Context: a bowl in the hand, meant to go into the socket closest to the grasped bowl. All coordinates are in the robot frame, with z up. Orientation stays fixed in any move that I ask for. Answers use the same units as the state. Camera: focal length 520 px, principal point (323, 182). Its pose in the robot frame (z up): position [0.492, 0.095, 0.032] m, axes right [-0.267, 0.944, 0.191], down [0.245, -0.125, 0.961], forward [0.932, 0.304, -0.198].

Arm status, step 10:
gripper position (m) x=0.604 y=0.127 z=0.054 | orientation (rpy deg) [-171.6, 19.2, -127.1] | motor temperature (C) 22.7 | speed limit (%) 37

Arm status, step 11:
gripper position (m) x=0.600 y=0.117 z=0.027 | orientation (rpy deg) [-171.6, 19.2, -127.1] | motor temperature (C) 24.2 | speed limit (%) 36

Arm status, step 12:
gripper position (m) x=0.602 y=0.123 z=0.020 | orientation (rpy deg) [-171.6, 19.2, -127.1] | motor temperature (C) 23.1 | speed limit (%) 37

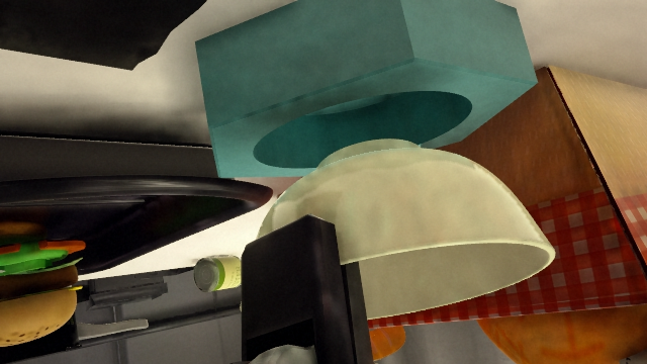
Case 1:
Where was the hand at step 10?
x=0.604 y=0.127 z=0.054

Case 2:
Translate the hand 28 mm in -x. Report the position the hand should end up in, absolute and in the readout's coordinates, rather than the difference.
x=0.574 y=0.123 z=0.020
